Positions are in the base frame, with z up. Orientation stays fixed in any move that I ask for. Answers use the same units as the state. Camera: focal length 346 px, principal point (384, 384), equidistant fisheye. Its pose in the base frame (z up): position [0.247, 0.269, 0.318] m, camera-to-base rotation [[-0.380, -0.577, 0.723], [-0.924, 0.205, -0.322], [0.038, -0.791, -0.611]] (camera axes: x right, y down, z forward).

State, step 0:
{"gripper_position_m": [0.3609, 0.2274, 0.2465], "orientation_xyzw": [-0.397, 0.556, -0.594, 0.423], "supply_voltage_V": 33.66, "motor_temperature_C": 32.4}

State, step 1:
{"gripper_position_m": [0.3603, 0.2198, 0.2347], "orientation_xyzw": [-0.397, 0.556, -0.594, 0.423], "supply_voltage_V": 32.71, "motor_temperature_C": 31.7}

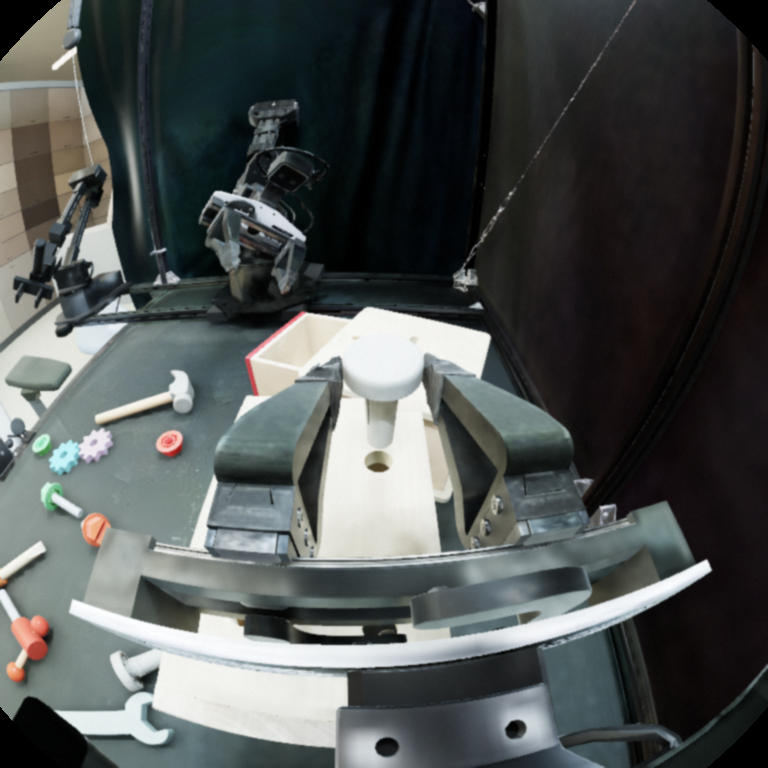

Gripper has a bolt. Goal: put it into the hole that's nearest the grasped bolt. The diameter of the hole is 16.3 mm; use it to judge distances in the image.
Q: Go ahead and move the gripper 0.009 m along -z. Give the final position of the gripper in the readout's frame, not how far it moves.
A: [0.3603, 0.2198, 0.2257]
